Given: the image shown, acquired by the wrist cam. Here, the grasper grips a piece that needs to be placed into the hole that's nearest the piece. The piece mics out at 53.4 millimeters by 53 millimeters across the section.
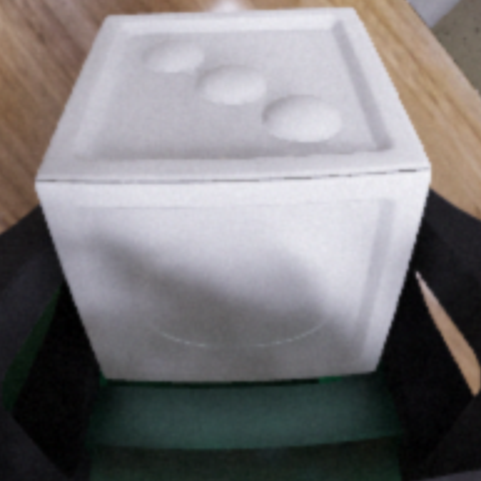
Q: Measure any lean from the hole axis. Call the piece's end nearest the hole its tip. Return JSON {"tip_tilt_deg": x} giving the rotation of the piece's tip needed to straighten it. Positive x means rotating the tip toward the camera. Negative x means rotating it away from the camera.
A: {"tip_tilt_deg": 7.9}

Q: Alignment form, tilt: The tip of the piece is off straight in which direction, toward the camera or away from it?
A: The tip is off straight by 7.9° away from the camera.

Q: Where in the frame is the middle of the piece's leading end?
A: (238, 280)

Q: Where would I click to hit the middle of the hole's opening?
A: (204, 291)

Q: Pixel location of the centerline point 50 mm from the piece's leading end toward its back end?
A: (231, 91)

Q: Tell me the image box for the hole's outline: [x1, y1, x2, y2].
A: [61, 215, 344, 381]

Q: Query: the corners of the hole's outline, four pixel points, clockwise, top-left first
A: (107, 220), (310, 215), (344, 381), (61, 381)

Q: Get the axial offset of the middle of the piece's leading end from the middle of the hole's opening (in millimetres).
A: 4 mm

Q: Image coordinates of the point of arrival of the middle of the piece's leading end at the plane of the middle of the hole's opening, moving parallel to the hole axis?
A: (238, 291)
